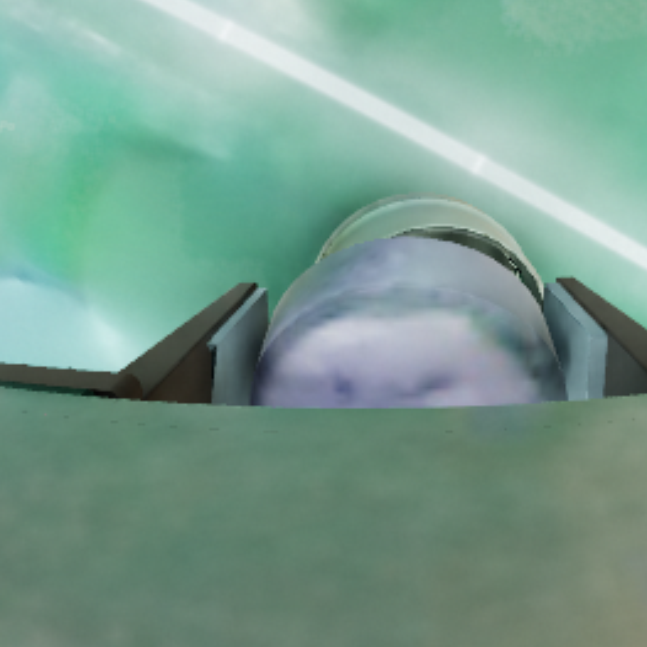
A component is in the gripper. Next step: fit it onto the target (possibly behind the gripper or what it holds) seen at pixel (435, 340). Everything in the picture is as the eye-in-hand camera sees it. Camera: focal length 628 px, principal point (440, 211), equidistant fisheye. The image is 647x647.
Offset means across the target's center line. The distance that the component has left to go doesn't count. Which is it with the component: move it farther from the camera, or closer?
Move it farther from the camera, 3 mm.

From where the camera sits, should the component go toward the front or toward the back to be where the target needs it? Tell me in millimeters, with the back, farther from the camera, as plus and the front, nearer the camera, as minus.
+3 mm

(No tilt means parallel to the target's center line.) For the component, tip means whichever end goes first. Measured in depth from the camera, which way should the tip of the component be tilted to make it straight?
Away from the camera

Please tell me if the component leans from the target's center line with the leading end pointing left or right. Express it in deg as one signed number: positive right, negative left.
11

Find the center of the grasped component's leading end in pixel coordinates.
(408, 363)

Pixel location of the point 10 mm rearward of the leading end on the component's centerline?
(408, 394)

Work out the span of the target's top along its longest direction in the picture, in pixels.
242

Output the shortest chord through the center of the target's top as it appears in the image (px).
219

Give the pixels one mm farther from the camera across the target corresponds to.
3.8

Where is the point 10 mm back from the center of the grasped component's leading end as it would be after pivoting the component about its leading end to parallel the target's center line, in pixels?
(414, 384)

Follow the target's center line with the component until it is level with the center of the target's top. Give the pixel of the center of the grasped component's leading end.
(401, 341)
